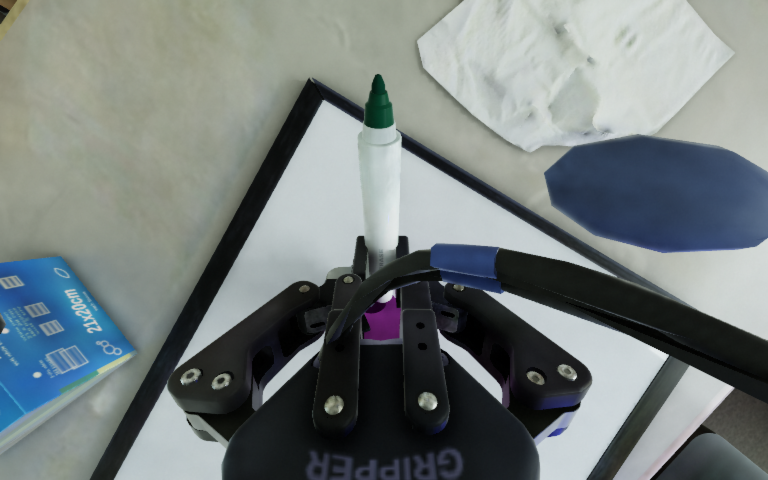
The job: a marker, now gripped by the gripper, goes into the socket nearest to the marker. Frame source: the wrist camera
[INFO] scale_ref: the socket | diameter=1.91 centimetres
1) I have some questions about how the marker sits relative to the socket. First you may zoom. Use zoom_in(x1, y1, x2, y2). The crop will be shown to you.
zoom_in(300, 190, 450, 340)
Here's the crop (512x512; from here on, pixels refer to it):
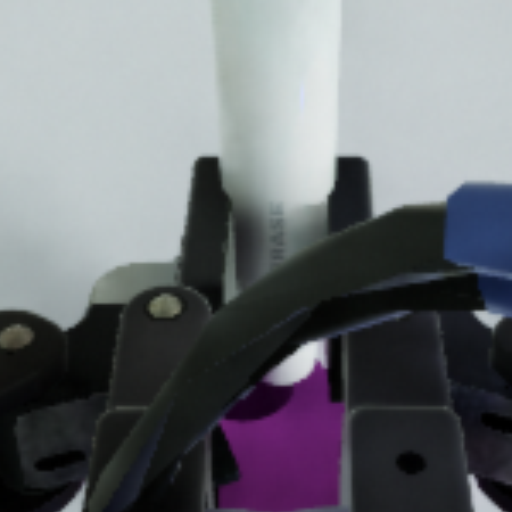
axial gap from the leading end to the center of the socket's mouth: 3 mm
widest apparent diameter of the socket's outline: 99 px
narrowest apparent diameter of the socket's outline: 68 px
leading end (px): (281, 358)
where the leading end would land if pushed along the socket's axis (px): (281, 370)
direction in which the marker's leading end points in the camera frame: [0.01, 0.69, 0.72]
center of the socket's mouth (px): (243, 386)

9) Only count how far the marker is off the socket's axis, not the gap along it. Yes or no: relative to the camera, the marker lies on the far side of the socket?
Yes

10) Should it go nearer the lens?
Yes

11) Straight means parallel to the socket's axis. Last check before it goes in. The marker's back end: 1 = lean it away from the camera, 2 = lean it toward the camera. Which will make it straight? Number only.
1

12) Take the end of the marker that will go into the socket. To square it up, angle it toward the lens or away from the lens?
Toward the lens
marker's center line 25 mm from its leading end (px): (280, 279)
